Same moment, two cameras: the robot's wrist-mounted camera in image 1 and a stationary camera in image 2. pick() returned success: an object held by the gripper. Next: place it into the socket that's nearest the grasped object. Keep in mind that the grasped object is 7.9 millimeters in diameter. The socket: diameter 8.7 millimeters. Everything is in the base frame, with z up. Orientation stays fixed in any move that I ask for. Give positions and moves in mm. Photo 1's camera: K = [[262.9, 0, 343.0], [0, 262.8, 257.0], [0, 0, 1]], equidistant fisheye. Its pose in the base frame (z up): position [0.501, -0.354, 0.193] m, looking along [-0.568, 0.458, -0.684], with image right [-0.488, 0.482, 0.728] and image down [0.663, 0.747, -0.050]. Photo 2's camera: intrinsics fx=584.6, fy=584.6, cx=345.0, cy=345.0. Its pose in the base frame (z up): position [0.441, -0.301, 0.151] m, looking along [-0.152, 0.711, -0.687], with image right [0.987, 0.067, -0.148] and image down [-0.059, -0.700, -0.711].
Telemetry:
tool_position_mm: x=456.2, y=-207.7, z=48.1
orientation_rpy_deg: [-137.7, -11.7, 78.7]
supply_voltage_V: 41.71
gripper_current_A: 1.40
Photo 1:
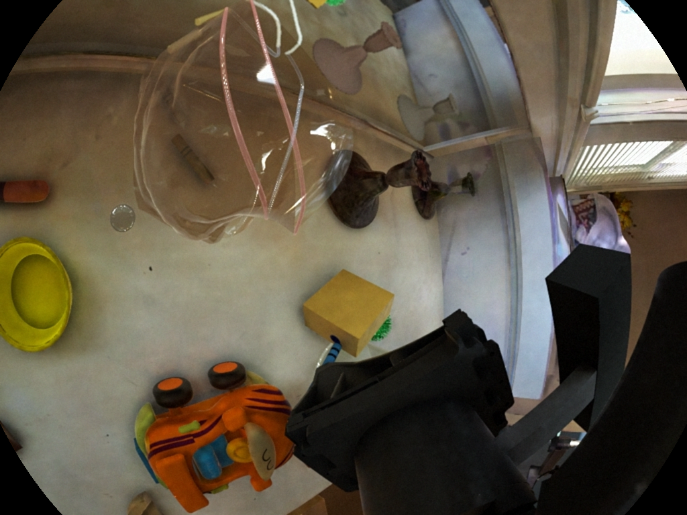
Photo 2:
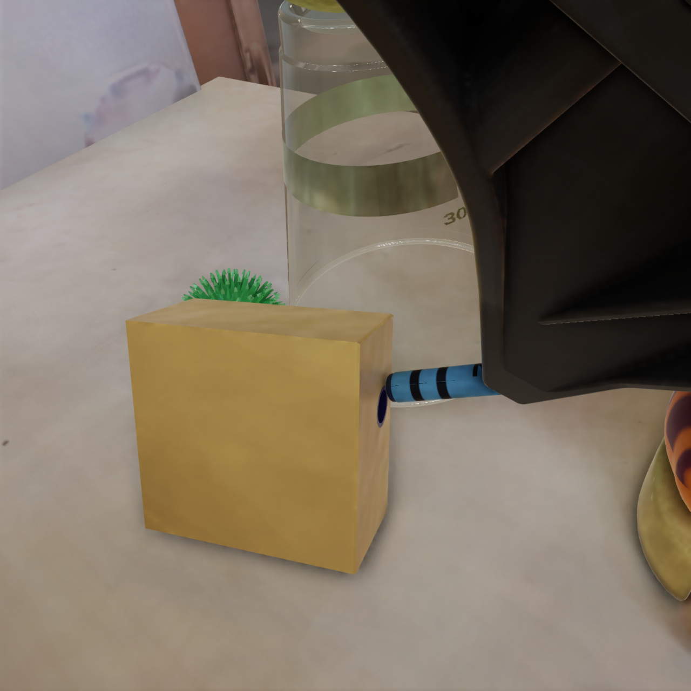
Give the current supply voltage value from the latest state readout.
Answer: 41.71 V
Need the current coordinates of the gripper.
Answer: x=456.2, y=-207.7, z=48.1
